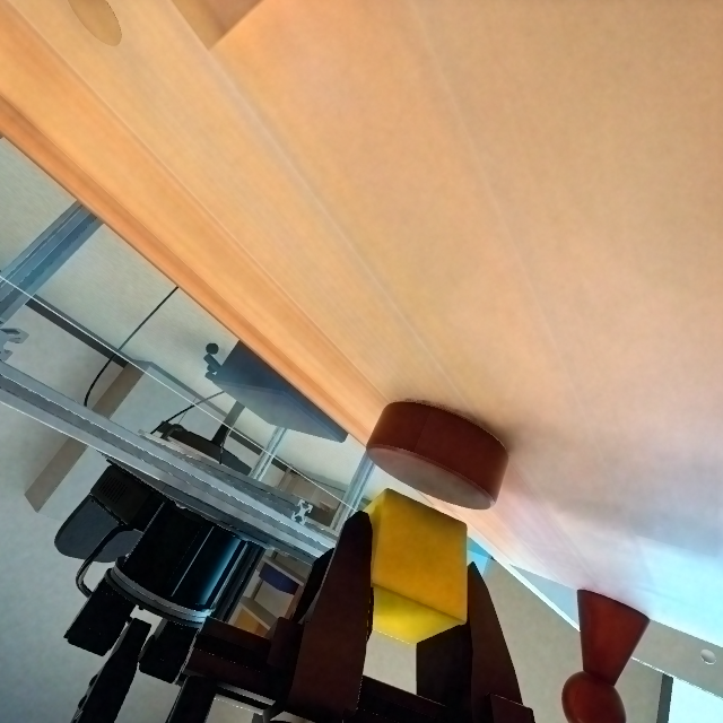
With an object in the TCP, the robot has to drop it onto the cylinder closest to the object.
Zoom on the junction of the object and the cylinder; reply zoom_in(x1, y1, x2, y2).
zoom_in(310, 420, 610, 720)
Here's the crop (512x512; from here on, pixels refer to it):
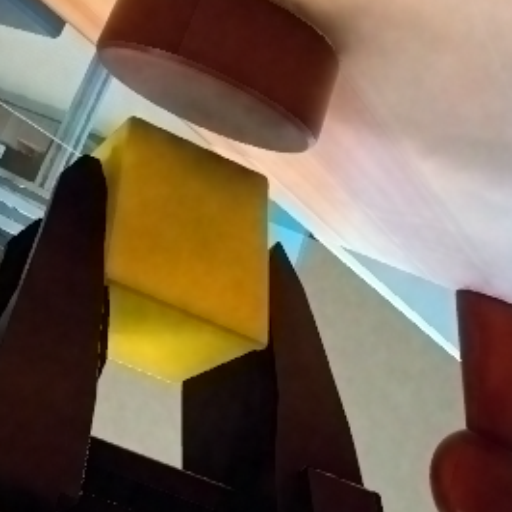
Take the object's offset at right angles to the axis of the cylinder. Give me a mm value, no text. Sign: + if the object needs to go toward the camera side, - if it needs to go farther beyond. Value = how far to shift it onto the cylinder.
17
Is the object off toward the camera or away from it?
away
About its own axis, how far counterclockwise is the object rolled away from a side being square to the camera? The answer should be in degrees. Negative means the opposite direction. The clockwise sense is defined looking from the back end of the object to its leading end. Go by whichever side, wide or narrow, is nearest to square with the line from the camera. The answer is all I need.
-25.7
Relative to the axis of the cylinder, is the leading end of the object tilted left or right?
left
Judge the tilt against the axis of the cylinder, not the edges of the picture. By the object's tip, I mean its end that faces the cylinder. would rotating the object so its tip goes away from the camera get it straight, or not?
no
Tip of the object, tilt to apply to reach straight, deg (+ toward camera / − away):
23.9°
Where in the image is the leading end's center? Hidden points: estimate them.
(164, 175)
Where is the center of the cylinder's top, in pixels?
(197, 103)
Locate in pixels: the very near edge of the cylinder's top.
(209, 75)
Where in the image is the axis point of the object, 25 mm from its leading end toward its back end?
(147, 311)
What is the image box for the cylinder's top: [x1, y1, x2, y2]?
[93, 47, 312, 156]
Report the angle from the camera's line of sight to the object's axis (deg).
60.2 degrees
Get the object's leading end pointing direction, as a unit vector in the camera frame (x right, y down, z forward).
[0.19, -0.63, 0.76]
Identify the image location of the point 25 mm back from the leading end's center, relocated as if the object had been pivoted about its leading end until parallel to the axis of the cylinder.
(111, 308)
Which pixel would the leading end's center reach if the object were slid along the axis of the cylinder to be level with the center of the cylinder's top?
(186, 118)
